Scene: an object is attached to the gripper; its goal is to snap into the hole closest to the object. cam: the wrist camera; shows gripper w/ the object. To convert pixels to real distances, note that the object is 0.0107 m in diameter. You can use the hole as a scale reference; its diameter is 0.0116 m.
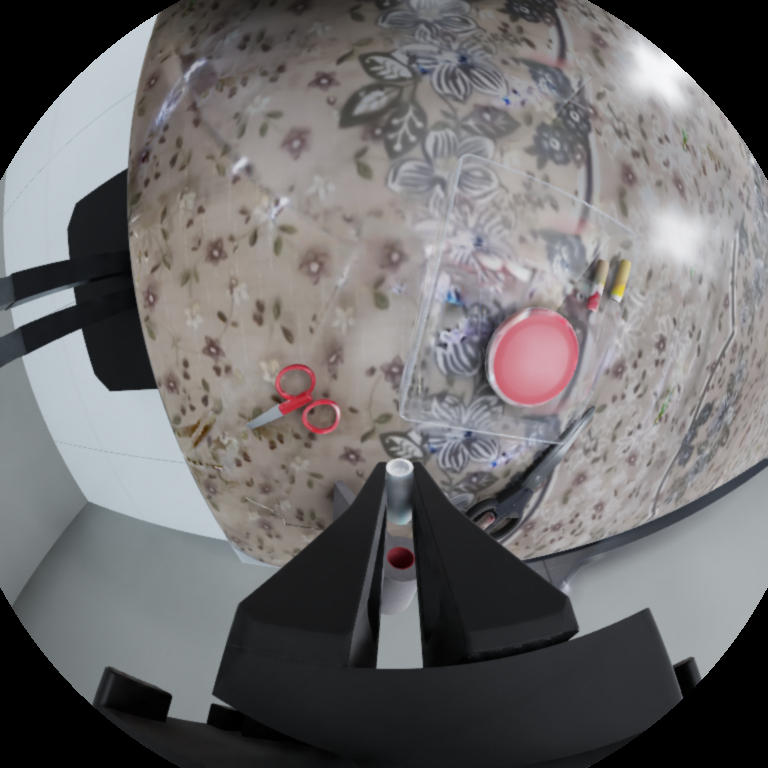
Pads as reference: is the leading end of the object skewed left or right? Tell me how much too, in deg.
0 degrees
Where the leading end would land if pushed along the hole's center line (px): (390, 548)
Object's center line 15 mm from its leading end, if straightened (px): (405, 491)
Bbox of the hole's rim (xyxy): [388, 547, 413, 568]
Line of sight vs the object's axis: 37 degrees
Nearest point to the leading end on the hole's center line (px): (411, 527)
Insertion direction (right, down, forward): [-0.13, 0.90, 0.41]
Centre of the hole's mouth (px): (400, 557)
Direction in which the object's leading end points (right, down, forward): [0.03, 0.89, 0.46]
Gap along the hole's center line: 23.7 mm
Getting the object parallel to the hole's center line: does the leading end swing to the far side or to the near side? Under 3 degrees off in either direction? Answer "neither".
Near side
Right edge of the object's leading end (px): (412, 518)
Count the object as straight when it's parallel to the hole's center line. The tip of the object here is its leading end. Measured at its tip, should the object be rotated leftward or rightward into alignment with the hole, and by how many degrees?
Leftward, 8°
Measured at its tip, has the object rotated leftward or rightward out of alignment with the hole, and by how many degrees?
Rightward, 8°
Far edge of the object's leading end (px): (402, 506)
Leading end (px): (399, 516)
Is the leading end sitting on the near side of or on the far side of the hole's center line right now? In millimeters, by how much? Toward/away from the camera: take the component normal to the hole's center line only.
3.8 mm to the far side
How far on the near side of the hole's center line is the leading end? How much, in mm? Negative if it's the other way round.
-3.8
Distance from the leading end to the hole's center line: 7.0 mm
